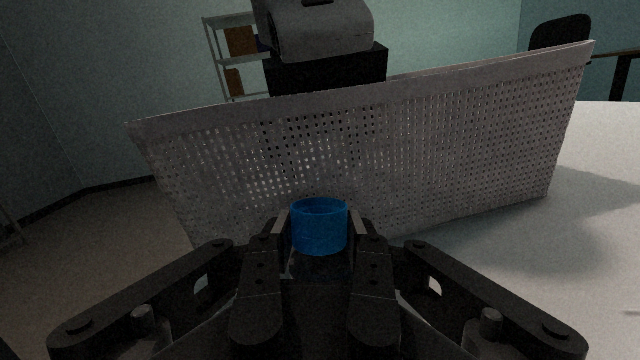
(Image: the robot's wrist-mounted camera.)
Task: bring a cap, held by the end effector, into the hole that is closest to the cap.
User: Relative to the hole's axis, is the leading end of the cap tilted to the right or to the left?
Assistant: left
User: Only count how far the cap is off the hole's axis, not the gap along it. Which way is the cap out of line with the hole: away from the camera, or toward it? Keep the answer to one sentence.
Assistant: It is out of line toward the camera.
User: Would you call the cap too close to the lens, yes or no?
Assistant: Yes
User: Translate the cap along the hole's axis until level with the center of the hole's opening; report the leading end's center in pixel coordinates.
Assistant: (323, 261)
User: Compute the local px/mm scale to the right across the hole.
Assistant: 1.6
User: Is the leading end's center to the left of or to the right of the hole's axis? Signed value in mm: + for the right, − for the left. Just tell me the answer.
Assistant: -5.8
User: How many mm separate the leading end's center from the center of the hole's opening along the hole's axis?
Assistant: 13.3 mm
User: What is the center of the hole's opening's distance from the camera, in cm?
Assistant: 16.5 cm
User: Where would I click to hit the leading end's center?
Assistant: (319, 243)
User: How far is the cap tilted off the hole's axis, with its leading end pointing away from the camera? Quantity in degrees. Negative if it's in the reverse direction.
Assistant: -8.5
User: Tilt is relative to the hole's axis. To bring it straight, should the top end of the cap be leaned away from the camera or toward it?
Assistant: Lean it 8.5 degrees toward the camera.
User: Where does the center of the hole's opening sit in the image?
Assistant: (331, 255)
